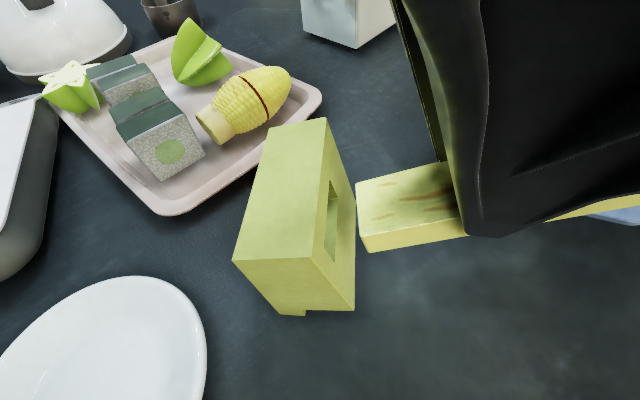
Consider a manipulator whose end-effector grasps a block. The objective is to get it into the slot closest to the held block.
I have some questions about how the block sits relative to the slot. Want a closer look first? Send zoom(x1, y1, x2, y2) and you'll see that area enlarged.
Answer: zoom(250, 60, 480, 290)
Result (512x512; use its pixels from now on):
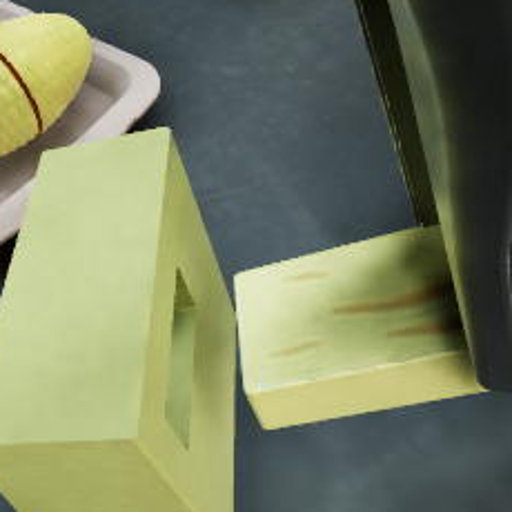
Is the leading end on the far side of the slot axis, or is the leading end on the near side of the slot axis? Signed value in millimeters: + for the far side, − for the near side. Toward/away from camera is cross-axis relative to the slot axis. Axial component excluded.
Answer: +6.2
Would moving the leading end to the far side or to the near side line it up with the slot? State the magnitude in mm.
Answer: near side, 6.2 mm
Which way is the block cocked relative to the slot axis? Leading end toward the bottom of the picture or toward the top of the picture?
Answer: down
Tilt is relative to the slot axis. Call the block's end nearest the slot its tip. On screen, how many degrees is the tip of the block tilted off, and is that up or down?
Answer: 7°, down
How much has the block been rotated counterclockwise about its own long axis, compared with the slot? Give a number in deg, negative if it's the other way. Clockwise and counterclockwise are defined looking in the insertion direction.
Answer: -7
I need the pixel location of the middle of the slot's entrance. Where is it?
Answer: x=182, y=355
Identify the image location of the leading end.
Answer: x=246, y=348
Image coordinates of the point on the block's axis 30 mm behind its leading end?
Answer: x=442, y=305
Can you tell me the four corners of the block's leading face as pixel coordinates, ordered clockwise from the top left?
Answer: x=232, y=273, x=248, y=313, x=261, y=432, x=242, y=393
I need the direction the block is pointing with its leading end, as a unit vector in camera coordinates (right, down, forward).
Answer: [-0.93, 0.23, 0.29]
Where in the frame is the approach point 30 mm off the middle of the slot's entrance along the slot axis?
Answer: x=384, y=338
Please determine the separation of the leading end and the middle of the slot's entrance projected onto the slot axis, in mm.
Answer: 9.1 mm
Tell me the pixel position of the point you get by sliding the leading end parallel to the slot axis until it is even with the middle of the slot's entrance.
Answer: x=191, y=353
